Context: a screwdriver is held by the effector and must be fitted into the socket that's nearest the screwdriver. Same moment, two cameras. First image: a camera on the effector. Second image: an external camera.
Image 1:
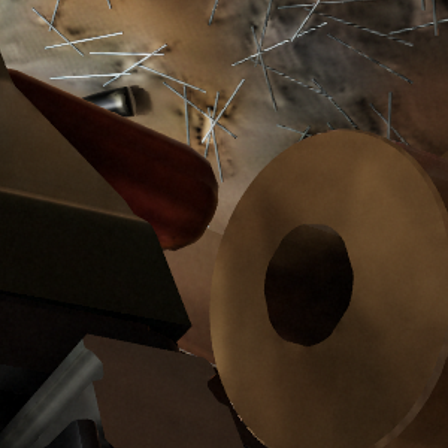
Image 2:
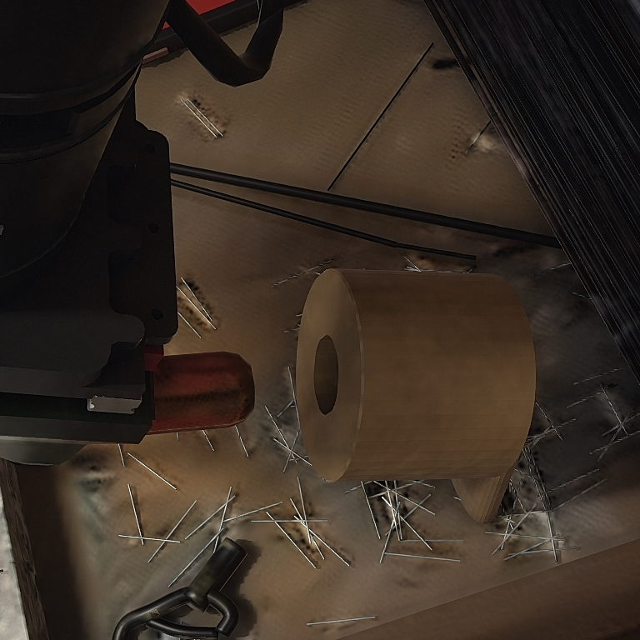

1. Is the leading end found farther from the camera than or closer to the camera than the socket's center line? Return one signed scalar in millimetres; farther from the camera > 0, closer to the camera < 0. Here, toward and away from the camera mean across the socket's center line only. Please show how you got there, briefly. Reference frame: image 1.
Image 1: leading end at (205, 213), socket at (305, 282)
Image 2: leading end at (255, 386), socket at (325, 374)
Let g be the gap along the axis, d the offset away from image 1's camera, and s the offset downward in image 1
s ≈ -6.0 mm
In image 1 it looks 17.8 mm out along the axis: 0.8 g + 0.6 d + 0.02 s = 17.8
In image 2 it looks 3.3 mm across the axis (down is positive): 0.91 d + 0.42 s = 3.3
Solving: g = 17.6 mm, d = 6.4 mm
Answer: 6.4
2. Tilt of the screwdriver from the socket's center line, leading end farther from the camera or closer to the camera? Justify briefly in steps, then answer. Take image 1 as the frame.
If it were straight, the screwdriver would be seen about 60° from end-on
It's seen about 69° from end-on
Its back end leans 69 - 60 = 9° farther from the camera, so its leading end points closer to the camera
Answer: Closer
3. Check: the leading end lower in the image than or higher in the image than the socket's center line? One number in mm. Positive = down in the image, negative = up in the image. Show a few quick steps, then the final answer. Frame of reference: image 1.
Leading end at (205, 213), socket at (305, 282)
Gap along the axis ≈ 17.5 mm
Pushed straight in, it lands at (290, 242)
Its miss has a component of 33.5 px up in the image
Scale that way ≈ 5.54 px/mm
Offset = 33.5 / 5.54 = 6.0 mm
Answer: -6.0
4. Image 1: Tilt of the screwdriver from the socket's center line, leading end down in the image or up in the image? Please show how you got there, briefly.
Leading end at (205, 213)
20 mm back along its center line: (104, 168)
If it were straight, that would be at (105, 180)
The difference has a component of 10.8 px up in the image
At about 5.42 px/mm, that's 10.8 / 5.42 = 2.0 mm
Its back end leans asin(2.0 / 20) = 6° that way, so its leading end points down in the image
Answer: Down
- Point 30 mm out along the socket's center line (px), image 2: (216, 374)
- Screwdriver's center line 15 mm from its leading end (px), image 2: (199, 391)
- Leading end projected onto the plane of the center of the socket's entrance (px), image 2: (316, 386)
